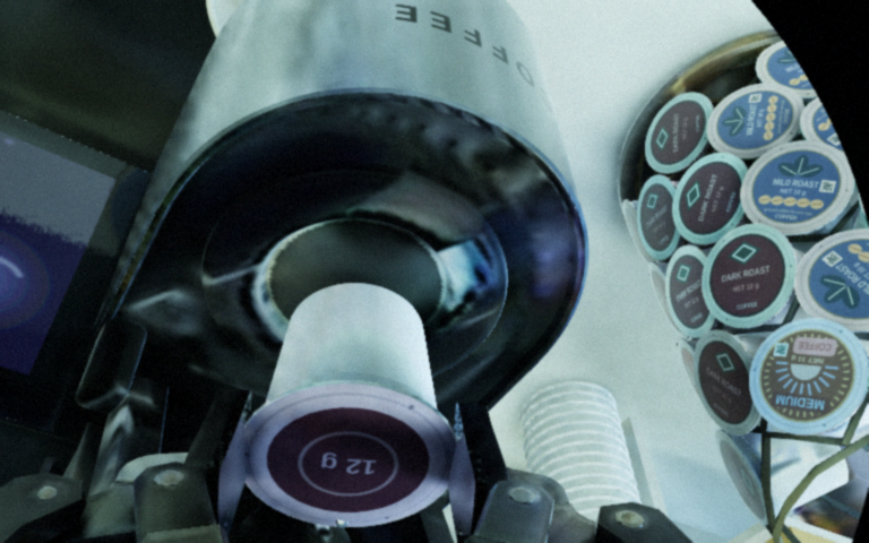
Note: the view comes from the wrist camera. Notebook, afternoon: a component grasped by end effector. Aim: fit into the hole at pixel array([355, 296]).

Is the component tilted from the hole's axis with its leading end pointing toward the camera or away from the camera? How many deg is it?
Away, 4°

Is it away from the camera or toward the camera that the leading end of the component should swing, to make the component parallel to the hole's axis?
Toward

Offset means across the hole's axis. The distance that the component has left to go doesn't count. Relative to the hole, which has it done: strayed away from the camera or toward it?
away
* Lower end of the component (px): (356, 333)
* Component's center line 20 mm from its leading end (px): (353, 386)
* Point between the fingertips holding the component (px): (350, 432)
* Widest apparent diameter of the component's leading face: 135 px
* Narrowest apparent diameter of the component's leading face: 100 px
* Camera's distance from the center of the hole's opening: 22.4 cm
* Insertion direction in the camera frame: [-0.04, -0.67, 0.74]
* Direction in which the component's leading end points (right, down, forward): [-0.04, -0.61, 0.79]
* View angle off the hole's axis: 44°
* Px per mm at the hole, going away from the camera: 2.6

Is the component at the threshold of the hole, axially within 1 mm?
No
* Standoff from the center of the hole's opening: 10.2 mm
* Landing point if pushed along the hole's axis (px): (357, 307)
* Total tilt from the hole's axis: 4°
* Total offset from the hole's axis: 4.5 mm
